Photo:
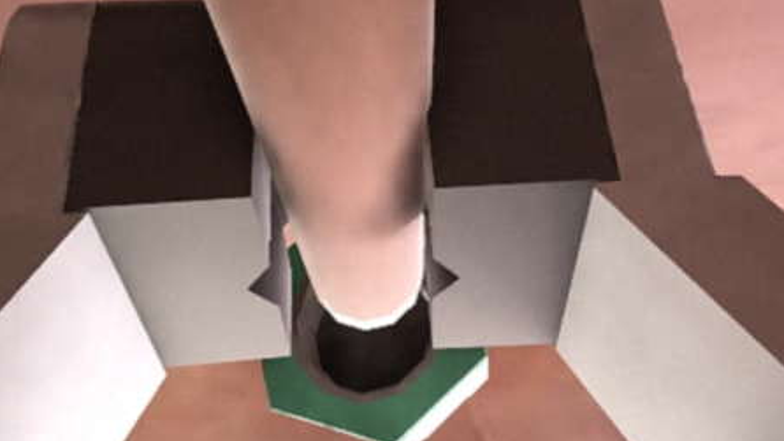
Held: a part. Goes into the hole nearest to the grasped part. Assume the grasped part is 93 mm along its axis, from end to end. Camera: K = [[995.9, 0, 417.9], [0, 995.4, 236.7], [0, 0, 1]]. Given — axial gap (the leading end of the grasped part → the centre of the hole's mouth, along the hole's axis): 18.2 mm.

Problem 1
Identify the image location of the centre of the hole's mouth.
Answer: [364, 320]

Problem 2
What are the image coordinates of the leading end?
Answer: [368, 273]

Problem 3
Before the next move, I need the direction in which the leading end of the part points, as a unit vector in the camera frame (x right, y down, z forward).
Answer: [-0.02, 0.15, 0.99]

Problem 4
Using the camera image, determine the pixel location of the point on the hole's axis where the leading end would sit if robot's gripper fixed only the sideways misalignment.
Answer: [344, 294]

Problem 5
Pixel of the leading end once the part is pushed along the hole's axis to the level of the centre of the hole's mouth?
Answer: [384, 302]

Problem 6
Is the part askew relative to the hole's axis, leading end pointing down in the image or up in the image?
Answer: up

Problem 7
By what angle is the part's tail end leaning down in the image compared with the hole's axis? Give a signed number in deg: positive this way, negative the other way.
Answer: 5

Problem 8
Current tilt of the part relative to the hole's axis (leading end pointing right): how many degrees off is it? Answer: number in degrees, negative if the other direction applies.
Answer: -5

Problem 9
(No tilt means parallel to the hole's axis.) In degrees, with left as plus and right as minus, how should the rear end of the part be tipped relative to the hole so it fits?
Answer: +5°

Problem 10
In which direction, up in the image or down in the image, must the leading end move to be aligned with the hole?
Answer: down

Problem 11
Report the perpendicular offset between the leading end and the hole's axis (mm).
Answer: 3.4
